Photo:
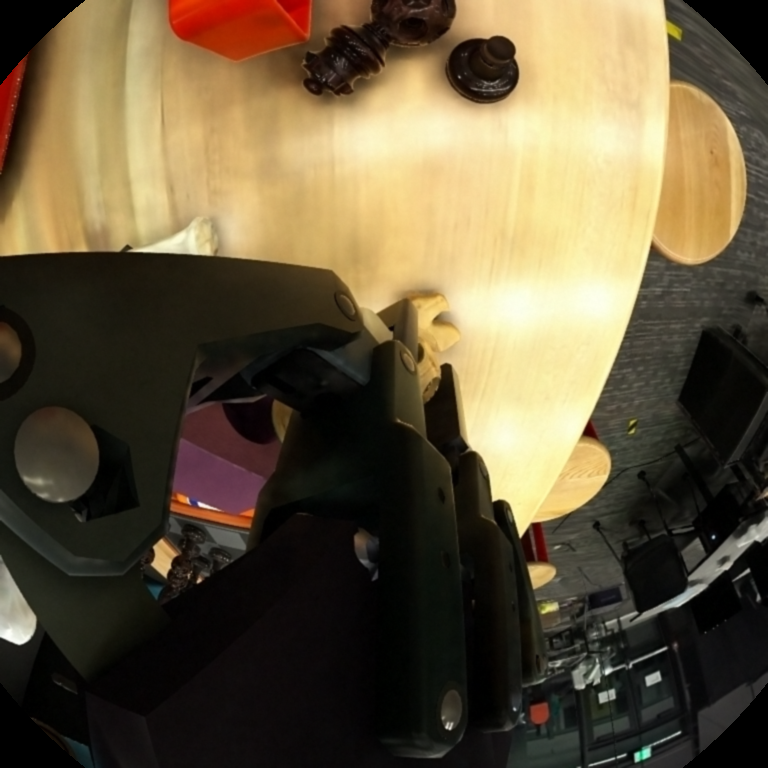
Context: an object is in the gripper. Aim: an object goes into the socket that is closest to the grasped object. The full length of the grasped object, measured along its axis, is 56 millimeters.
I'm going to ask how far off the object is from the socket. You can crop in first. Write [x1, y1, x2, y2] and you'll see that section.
[210, 250, 560, 600]
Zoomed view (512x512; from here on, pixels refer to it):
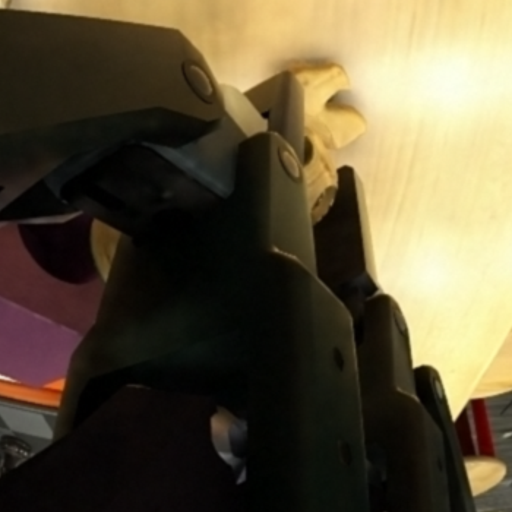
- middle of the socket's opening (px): [67, 228]
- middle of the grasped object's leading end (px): [131, 262]
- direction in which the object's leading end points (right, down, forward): [-0.83, 0.47, 0.31]
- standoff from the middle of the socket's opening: 0.0177 m
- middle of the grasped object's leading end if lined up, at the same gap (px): [107, 200]
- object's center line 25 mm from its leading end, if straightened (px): [206, 220]
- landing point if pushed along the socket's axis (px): [88, 286]

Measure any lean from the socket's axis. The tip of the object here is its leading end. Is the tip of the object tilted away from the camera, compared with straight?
No

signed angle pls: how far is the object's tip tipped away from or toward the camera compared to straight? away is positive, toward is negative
-4.3°
